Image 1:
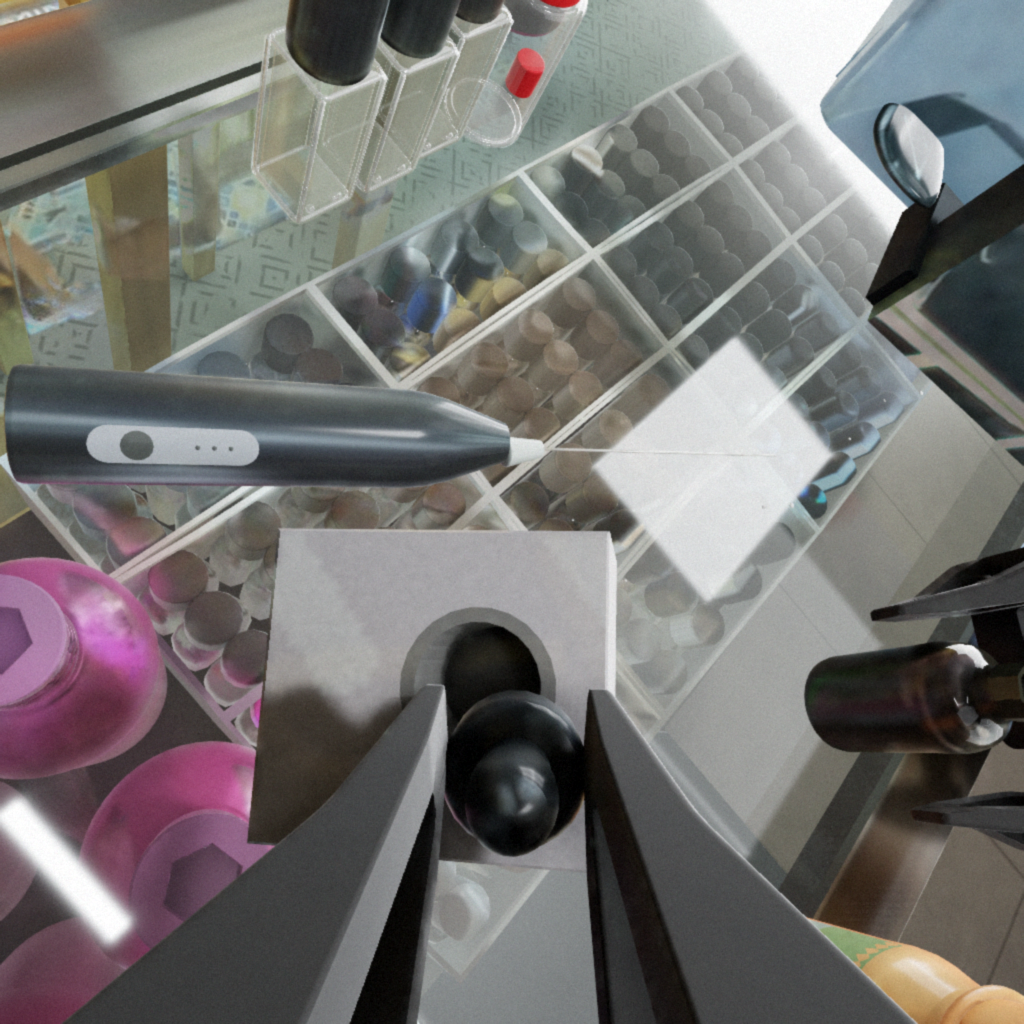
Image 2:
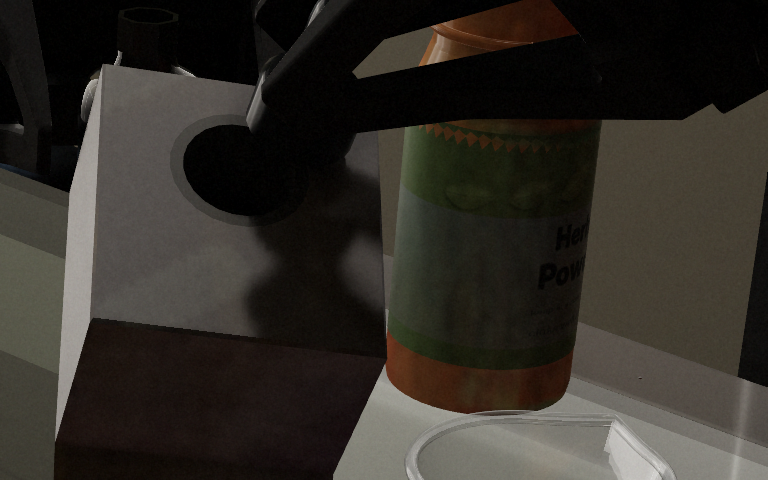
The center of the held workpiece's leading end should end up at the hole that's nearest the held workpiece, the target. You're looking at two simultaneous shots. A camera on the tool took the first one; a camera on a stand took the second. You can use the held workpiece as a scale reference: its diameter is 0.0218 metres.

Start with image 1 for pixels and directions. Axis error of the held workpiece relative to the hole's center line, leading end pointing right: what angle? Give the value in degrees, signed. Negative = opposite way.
-8

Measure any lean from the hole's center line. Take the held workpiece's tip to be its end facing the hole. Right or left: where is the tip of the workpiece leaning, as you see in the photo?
left

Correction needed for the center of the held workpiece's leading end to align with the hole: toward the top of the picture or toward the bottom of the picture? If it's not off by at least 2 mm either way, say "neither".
up

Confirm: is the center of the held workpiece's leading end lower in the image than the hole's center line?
yes

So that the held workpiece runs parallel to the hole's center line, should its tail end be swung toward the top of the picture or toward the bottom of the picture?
up

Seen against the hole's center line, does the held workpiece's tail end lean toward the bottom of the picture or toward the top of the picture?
down

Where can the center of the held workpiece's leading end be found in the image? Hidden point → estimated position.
(515, 757)

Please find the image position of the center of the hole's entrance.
(476, 687)

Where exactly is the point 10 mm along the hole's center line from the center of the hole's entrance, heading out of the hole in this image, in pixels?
(463, 689)

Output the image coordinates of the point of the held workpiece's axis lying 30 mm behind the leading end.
(511, 806)

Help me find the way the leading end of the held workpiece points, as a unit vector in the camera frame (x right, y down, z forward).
[0.02, 0.13, 0.99]

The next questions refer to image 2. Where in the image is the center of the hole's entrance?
(239, 169)

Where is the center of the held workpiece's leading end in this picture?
(298, 130)

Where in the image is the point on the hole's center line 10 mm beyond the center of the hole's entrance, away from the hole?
(250, 137)

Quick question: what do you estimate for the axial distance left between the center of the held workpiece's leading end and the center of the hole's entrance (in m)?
0.005 m

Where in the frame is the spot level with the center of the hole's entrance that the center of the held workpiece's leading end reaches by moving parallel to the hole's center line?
(292, 145)

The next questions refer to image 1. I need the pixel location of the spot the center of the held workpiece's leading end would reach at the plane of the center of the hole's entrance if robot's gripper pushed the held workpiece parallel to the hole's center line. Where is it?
(520, 754)

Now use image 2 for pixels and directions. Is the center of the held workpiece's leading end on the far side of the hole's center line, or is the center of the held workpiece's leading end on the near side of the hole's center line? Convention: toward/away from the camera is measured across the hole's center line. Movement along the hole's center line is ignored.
far side

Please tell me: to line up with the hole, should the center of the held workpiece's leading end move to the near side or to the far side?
near side

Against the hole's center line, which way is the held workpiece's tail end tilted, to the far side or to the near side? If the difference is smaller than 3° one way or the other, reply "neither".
far side
